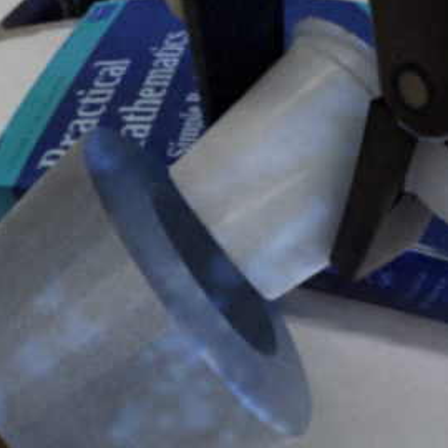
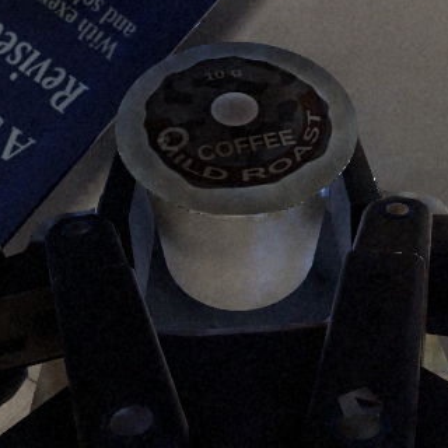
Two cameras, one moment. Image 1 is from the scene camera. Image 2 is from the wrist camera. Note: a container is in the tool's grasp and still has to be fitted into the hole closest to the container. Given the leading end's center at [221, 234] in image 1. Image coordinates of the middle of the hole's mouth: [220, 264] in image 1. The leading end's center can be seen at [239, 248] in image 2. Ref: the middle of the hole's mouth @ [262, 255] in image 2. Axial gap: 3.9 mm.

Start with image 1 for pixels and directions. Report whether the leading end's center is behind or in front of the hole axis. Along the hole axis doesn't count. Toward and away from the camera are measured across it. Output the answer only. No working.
Behind
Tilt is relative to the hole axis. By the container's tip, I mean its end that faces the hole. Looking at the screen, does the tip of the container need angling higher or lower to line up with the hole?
Higher
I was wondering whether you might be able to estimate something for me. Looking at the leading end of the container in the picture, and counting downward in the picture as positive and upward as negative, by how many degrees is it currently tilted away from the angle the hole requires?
+1.9°
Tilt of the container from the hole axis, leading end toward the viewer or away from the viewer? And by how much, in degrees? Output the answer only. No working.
3.6° toward
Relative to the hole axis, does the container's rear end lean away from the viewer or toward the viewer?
Away
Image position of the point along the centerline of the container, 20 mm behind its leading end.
[289, 179]
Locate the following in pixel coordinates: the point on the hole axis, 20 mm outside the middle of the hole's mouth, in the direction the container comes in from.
[292, 212]
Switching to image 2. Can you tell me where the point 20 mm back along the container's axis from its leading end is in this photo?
[238, 197]
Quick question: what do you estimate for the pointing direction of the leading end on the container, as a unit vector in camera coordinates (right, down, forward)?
[0.00, 0.66, 0.75]
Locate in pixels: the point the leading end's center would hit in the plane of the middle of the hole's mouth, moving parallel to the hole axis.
[238, 256]
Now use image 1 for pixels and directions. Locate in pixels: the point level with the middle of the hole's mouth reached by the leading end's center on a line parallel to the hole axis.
[208, 244]
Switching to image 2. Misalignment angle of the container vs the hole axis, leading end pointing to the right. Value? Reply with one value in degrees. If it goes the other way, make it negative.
3.7
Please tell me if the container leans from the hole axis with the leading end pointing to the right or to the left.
Right
